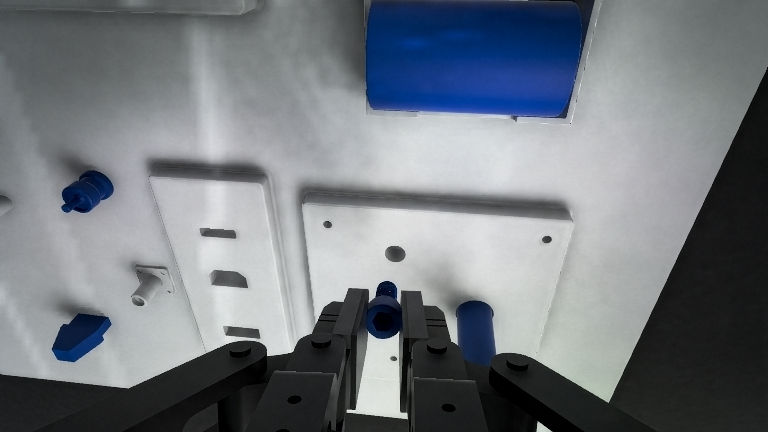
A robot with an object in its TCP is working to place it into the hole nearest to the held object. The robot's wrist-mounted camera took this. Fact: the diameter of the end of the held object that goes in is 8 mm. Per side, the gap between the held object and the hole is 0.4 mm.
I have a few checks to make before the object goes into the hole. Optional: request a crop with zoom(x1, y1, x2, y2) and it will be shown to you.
zoom(310, 220, 460, 370)
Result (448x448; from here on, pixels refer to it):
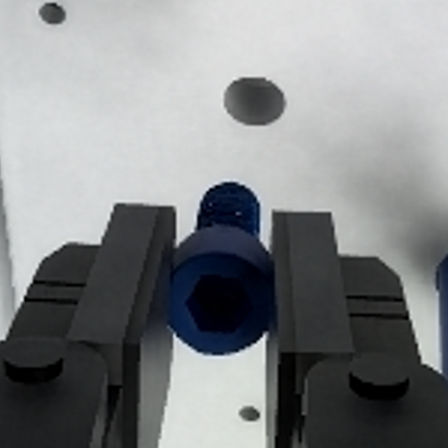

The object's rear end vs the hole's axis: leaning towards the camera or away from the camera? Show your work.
Leading end at (229, 210)
20 mm back along its center line: (222, 273)
If it were straight, that would be at (211, 326)
The difference has a component of 44.2 px towards the camera
At about 5.9 px/mm, that's 44.2 / 5.9 = 7.5 mm
Its rear end leans asin(7.5 / 20) = 22° that way, so its leading end points away from the camera
=> towards

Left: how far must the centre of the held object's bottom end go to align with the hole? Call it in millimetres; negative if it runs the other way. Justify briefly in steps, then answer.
Leading end at (229, 210), hole at (253, 101)
Gap along the axis ≈ 23.0 mm
Pushed straight in, it lands at (247, 101)
Its miss has a component of 6.8 px left
Scale that way ≈ 6.88 px/mm
Offset = 6.8 / 6.88 = 1.0 mm
=> -1.0

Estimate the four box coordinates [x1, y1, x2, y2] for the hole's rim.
[223, 77, 284, 125]

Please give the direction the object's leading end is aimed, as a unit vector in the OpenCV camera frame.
[0.05, -0.21, 0.98]

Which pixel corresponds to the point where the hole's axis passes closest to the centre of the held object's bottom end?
(237, 211)
